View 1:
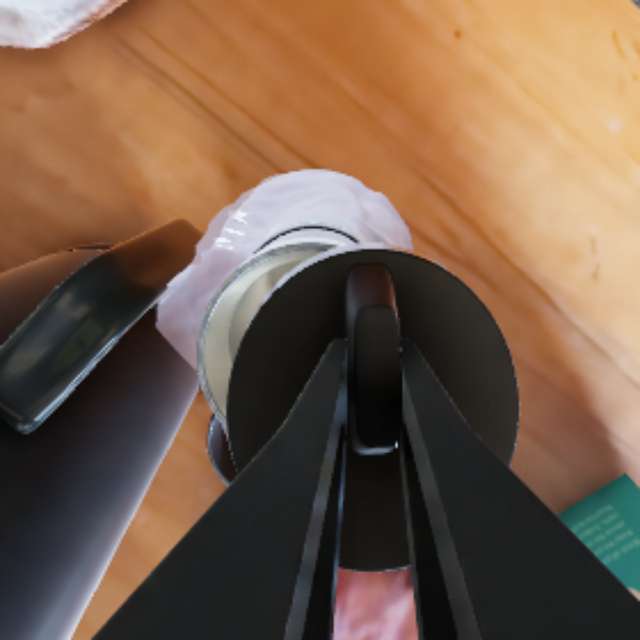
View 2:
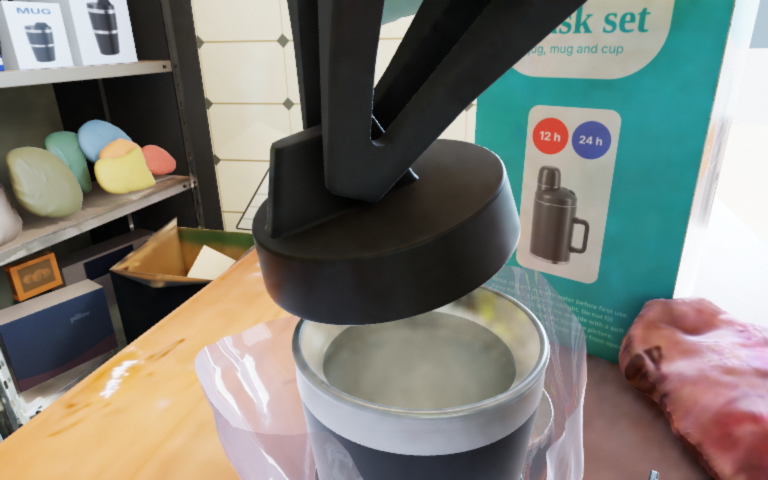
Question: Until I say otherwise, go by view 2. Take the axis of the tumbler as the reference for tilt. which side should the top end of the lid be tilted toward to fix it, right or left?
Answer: right

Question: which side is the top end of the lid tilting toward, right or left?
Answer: left

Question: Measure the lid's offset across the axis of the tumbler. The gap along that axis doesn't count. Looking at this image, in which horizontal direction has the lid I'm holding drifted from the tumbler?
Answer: To the left.

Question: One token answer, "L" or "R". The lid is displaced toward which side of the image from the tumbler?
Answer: L

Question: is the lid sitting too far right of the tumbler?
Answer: no

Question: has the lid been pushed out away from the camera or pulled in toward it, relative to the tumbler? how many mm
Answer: pushed out away from the camera, 15.4 mm

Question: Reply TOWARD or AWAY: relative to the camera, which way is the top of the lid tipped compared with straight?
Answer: TOWARD

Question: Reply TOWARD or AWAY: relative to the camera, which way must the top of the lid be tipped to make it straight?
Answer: AWAY
